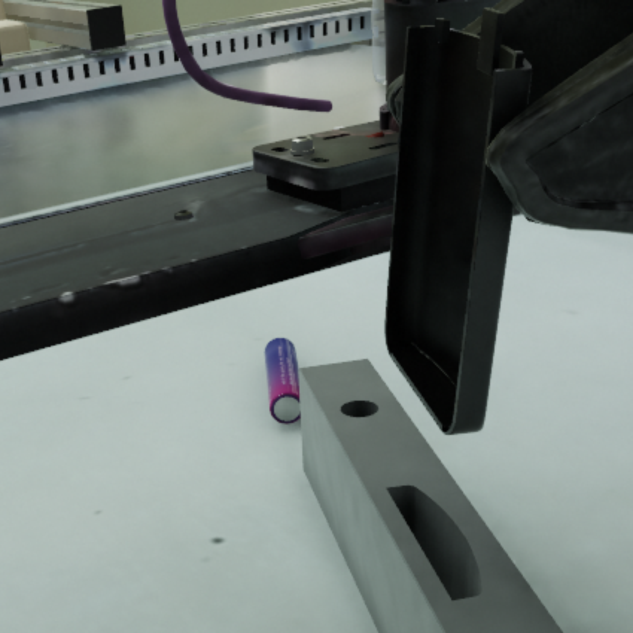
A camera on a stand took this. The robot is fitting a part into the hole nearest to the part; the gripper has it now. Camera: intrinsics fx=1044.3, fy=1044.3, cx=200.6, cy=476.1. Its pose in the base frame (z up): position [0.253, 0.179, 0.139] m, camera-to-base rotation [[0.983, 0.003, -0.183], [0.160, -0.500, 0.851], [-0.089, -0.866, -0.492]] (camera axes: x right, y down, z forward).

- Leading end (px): (437,390)
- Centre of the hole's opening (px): (439,535)
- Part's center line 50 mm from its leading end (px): (469,86)
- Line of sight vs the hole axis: 57°
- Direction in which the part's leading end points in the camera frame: [0.02, 0.85, 0.52]
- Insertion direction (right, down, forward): [0.09, 0.87, 0.49]
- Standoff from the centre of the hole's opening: 29.9 mm
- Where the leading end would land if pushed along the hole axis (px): (434,535)

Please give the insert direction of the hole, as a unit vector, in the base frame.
[0.00, 0.00, -1.00]

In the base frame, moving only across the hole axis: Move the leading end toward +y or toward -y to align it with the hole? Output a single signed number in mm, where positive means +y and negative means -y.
-0.2

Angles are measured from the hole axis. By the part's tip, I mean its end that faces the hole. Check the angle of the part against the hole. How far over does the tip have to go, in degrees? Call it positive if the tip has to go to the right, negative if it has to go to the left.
+4°

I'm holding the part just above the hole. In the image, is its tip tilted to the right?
No

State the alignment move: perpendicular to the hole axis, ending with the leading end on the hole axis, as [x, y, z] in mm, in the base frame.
[0.9, -0.2, 0.0]
